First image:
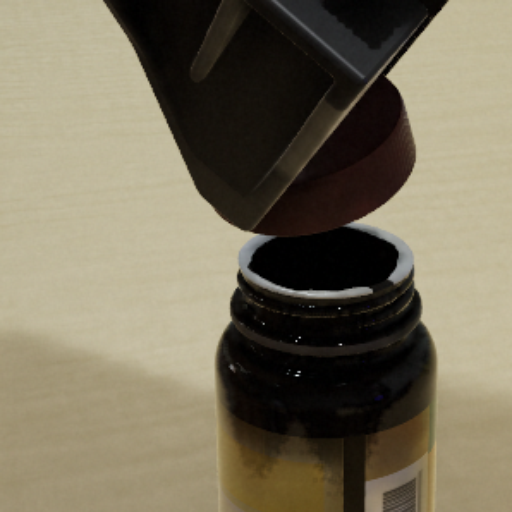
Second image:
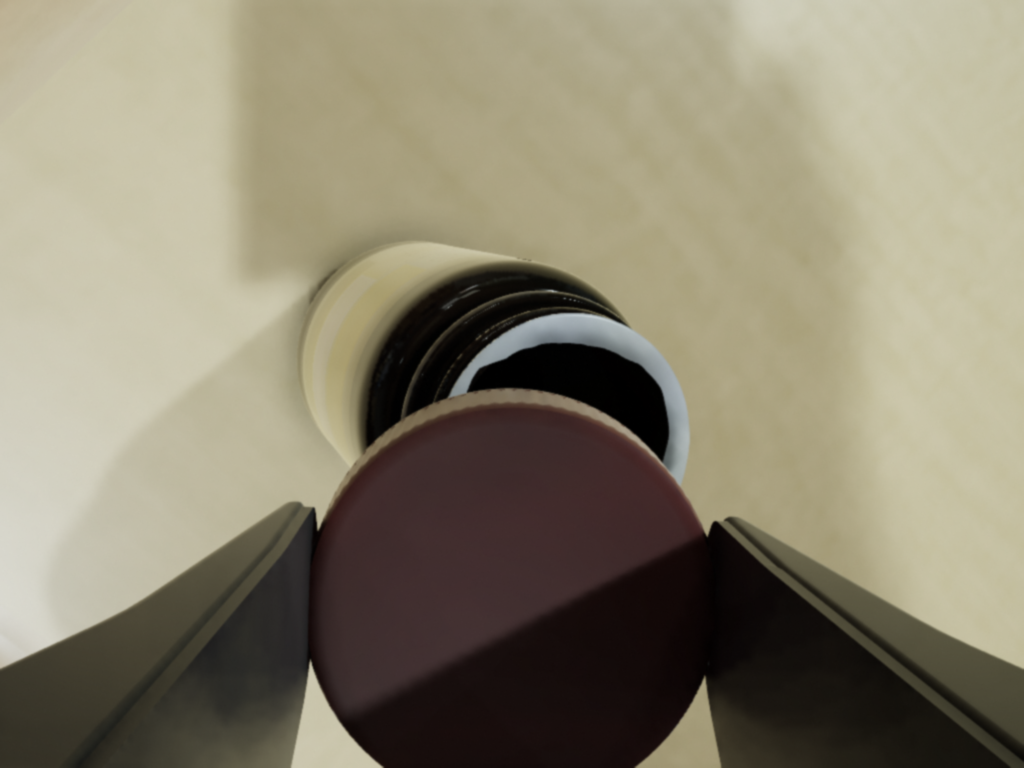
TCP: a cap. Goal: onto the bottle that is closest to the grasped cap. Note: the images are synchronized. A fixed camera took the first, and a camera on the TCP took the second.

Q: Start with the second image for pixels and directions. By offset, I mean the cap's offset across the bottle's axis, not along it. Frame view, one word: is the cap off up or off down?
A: down
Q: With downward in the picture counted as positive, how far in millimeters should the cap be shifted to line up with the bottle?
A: -6.7 mm
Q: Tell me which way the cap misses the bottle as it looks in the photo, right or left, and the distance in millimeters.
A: Left, 17.6 millimeters
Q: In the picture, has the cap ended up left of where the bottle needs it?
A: Yes
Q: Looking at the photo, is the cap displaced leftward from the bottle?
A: Yes
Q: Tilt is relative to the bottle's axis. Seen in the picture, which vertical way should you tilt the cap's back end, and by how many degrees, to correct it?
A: Down, 5°
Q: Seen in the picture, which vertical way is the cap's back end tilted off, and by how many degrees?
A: Up, 5°
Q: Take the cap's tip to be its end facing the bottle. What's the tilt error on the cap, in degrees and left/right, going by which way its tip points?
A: 16° right
